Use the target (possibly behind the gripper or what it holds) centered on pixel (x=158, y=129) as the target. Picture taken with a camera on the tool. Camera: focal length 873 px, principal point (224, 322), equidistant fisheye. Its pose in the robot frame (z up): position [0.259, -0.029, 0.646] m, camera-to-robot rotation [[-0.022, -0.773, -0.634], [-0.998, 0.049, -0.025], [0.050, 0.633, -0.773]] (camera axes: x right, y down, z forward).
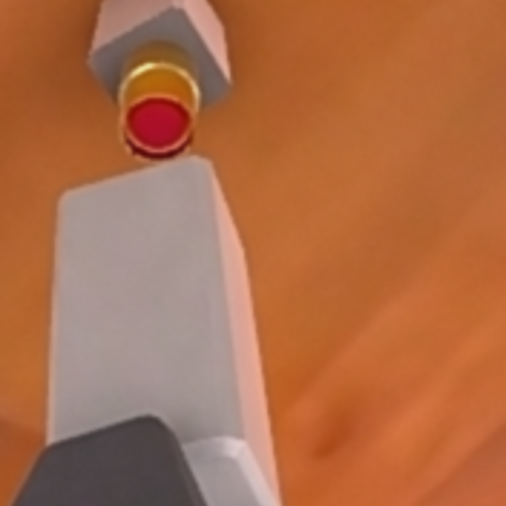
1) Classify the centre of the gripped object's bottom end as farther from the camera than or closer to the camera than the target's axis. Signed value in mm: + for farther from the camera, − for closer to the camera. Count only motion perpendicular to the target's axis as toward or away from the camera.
0.0
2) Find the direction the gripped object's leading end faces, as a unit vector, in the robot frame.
[0.19, 0.04, -0.98]
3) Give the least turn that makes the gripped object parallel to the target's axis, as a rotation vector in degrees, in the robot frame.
[-2, 11, 0]
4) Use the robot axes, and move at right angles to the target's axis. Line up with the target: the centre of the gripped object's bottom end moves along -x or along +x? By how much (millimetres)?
0.0 mm
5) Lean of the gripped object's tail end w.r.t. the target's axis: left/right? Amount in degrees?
Right, 3°
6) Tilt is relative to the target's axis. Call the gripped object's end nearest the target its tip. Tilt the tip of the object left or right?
Right
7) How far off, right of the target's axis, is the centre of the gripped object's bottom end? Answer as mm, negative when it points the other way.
-0.2
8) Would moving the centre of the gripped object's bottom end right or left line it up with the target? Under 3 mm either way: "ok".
ok
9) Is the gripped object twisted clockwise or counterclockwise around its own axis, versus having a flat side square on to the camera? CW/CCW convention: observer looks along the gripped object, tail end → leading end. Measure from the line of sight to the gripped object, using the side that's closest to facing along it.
Counterclockwise
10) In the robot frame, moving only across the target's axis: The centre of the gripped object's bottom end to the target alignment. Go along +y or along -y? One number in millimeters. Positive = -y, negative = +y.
0.2
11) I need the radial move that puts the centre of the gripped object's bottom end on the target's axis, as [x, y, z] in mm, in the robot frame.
[0.0, -0.2, 0.0]
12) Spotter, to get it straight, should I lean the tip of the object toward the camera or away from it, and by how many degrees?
Away from the camera, 11°
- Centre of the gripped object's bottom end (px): (154, 228)
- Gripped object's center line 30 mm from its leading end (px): (164, 407)
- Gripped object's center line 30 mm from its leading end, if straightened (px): (150, 375)
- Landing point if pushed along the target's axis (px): (157, 129)
